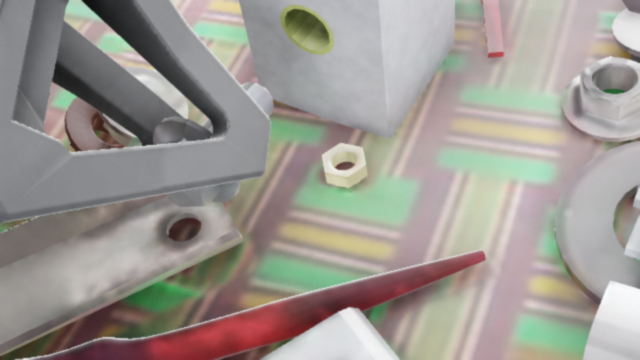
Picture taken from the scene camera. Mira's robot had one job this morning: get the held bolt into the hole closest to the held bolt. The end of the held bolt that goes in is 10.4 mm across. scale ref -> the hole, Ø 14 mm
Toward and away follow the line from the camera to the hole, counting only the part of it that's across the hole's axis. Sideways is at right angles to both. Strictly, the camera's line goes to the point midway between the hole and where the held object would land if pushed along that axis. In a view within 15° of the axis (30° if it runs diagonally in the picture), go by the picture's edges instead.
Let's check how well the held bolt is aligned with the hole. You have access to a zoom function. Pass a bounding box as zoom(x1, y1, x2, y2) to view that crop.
zoom(210, 0, 390, 180)
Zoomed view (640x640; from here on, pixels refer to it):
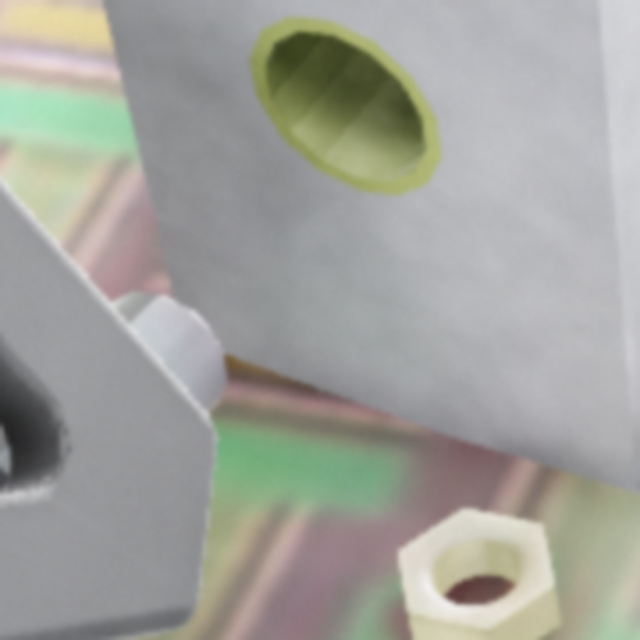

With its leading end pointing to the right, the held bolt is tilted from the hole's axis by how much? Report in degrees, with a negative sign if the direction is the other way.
4

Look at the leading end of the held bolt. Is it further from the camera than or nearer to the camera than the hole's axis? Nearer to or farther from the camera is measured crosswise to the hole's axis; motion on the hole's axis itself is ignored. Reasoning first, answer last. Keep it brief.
Leading end at (176, 341), hole at (344, 107)
Gap along the axis ≈ 21.2 mm
Pushed straight in, it lands at (328, 158)
Its miss has a component of 49.6 px further from the camera
Scale that way ≈ 7.93 px/mm
Offset = 49.6 / 7.93 = 6.3 mm
Answer: Further

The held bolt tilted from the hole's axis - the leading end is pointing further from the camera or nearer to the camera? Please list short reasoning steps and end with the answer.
If it were straight, the held bolt would be seen about 59° from end-on
It's seen about 53° from end-on
Its rear end leans 59 - 53 = 6° nearer to the camera, so its leading end points further from the camera
Answer: Further
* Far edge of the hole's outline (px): (309, 150)
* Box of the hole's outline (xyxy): [265, 32, 425, 180]
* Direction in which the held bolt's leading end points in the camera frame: [0.51, -0.63, 0.59]
